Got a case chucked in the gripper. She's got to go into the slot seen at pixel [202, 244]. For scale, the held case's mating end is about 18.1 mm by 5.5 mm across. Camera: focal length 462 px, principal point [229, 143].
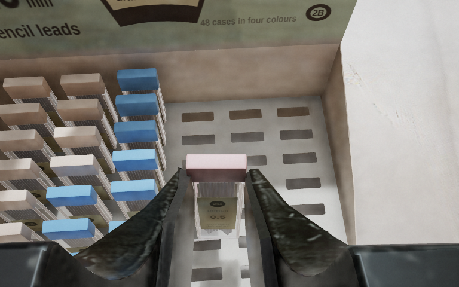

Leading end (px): [218, 233]
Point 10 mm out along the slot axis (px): [201, 238]
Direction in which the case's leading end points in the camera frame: [-0.01, 0.47, 0.88]

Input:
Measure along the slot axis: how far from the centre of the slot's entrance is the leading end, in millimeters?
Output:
Can't tell exactly from nearly end-on: roughly 10 to 33 mm. A look from the side would settle it.
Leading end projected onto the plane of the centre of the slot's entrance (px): [219, 244]
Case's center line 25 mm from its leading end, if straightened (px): [217, 215]

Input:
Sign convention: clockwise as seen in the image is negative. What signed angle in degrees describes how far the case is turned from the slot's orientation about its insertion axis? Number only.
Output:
-3.2

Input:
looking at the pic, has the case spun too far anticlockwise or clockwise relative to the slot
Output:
clockwise

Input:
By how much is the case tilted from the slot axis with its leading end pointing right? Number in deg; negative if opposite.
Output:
-0.6

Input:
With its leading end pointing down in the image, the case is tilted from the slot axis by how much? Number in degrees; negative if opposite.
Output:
+1.1

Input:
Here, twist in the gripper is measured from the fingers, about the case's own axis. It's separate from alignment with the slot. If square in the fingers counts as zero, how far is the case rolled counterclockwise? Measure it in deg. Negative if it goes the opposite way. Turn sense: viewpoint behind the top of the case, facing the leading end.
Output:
-1.0
